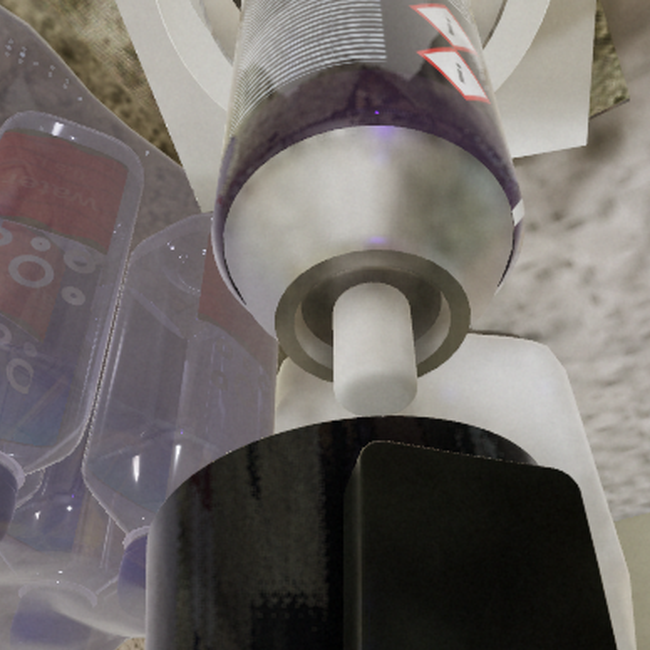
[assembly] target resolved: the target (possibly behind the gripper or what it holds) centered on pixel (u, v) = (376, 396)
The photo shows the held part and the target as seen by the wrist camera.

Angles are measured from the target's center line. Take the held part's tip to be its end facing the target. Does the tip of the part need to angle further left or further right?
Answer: Further right

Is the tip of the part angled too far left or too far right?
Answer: Too far left

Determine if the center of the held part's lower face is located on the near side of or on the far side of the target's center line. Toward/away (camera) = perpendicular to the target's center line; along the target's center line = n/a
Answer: far side

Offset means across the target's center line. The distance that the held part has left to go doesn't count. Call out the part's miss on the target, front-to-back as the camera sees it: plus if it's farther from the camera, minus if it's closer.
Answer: +4.5 mm

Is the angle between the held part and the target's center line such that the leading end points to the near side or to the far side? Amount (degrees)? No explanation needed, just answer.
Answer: far side, 1 degree
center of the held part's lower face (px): (351, 540)
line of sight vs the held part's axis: 61 degrees
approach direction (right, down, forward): [-0.01, -0.78, 0.62]
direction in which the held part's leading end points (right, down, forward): [-0.12, -0.77, 0.63]
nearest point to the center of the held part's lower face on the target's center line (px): (384, 521)
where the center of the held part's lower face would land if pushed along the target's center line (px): (347, 417)
